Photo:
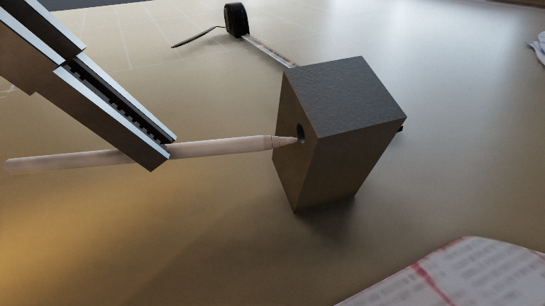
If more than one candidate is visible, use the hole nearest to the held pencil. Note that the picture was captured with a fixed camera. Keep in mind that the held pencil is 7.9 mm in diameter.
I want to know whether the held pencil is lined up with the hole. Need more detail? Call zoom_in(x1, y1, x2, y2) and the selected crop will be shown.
zoom_in(240, 90, 340, 190)
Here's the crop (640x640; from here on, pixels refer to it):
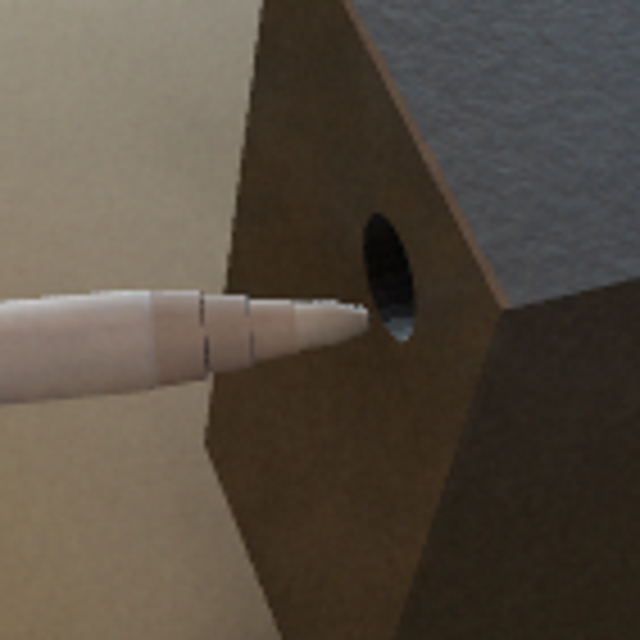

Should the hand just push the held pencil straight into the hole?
Not yet. Tilt the held pencil's tail end 8.0 deg toward the bottom of the picture and 14.3 deg nearer to the camera, pivoting on its leading end. Move the held pencil 2.9 mm toward the top of the picture. Then slide it straight in.
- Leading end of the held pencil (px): (372, 319)
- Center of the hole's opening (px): (388, 277)
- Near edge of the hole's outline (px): (411, 271)
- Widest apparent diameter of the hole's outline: 131 px
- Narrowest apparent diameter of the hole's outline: 44 px
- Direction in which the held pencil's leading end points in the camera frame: [1.00, -0.09, 0.00]
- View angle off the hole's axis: 70.3 deg
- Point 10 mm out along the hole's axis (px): (268, 305)
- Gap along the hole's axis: 1.9 mm
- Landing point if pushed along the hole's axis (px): (395, 313)
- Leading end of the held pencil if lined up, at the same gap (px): (365, 282)
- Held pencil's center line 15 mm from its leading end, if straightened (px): (190, 362)
